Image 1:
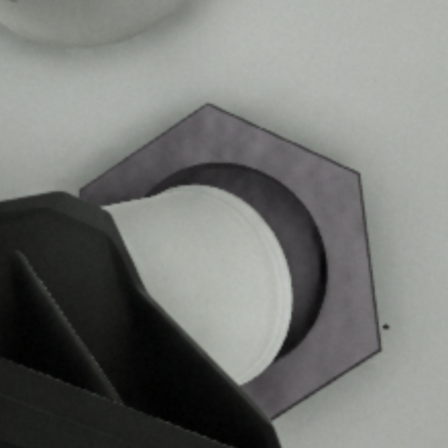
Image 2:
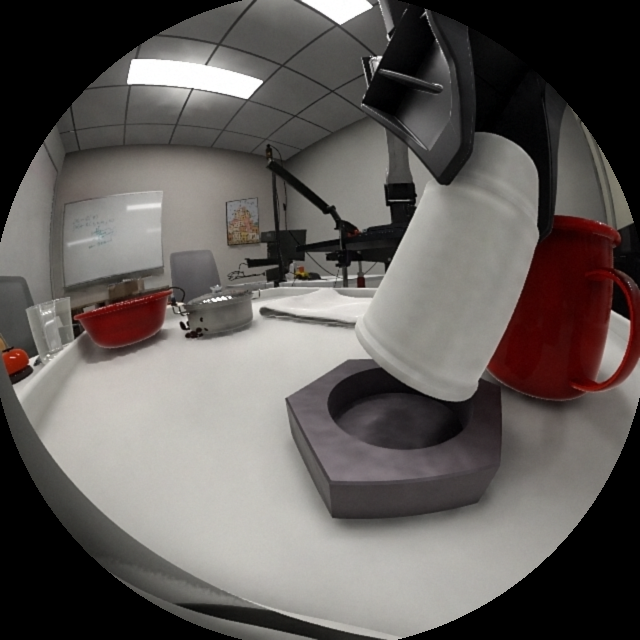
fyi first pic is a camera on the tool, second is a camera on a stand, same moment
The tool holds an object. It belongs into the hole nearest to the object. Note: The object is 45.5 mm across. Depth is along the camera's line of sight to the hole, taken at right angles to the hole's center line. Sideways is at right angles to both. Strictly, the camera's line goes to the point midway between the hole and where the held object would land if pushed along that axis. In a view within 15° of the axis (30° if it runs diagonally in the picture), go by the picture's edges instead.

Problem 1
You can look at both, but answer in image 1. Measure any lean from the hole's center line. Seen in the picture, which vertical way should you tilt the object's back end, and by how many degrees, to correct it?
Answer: Up, 6°

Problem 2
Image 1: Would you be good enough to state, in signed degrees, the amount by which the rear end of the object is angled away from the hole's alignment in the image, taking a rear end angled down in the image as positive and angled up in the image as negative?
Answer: +6°

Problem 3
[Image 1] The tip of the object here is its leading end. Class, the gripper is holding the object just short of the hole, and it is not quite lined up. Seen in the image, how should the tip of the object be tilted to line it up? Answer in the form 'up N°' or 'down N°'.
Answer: down 6°

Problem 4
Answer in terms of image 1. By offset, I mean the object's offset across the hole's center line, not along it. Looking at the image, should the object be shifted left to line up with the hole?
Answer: No

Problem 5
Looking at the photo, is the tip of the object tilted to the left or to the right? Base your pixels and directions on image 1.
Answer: To the right.

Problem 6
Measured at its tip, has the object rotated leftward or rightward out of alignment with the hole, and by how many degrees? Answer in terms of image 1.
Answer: Rightward, 25°

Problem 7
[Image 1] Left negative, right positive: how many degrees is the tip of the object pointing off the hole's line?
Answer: 25°

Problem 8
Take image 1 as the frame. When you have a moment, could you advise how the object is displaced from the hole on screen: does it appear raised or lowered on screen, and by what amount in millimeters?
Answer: Lowered, 5 mm
